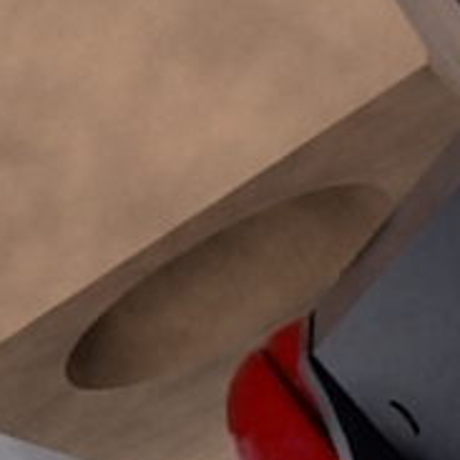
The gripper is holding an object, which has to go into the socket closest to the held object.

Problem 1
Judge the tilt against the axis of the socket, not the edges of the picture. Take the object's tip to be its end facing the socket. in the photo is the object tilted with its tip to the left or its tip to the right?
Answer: left
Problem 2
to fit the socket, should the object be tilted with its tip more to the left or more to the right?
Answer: right
